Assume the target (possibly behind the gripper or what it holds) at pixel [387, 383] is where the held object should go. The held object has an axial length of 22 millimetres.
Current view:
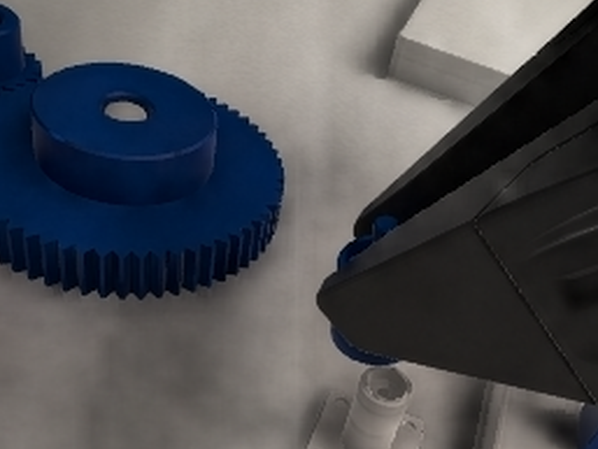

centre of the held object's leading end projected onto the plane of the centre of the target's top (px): (371, 348)
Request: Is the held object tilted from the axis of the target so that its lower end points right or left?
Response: right
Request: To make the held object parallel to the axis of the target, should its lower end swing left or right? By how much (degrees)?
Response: 9 degrees left
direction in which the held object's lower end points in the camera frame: [-0.08, 0.68, 0.73]
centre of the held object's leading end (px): (376, 333)
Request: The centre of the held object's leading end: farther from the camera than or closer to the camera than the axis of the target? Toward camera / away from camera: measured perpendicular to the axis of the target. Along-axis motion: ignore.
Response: farther
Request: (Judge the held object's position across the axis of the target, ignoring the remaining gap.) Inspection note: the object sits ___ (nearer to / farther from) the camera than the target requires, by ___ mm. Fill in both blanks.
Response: Farther from, 6.1 mm
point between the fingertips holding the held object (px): (356, 291)
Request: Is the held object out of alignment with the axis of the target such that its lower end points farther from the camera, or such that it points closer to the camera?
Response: farther
